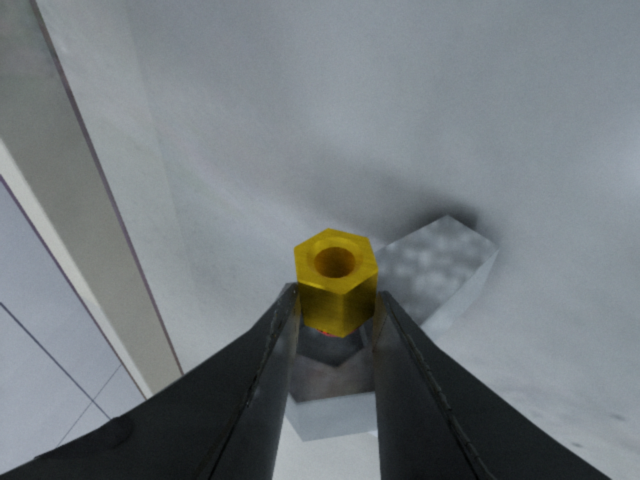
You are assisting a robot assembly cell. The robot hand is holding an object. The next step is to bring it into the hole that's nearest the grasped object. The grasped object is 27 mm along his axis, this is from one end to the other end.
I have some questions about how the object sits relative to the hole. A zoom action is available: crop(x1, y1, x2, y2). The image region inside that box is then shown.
crop(260, 210, 440, 390)
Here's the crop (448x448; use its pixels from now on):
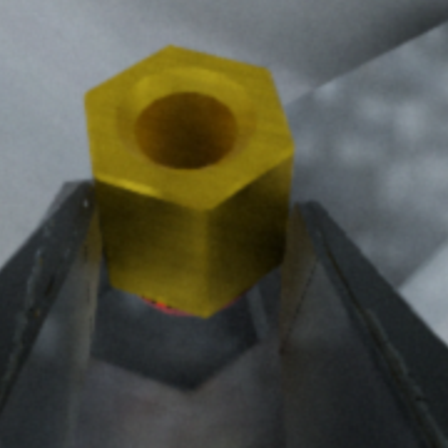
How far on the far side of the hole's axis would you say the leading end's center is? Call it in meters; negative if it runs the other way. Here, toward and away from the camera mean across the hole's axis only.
0.0019
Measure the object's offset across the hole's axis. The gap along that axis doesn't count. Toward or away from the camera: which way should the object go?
Toward the camera
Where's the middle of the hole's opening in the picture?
(172, 298)
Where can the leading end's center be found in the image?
(190, 255)
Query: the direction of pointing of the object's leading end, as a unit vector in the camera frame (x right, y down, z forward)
[0.05, 0.71, 0.71]
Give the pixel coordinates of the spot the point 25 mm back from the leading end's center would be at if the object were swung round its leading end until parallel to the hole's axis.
(190, 127)
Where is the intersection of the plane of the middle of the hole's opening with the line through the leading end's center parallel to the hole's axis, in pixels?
(190, 286)
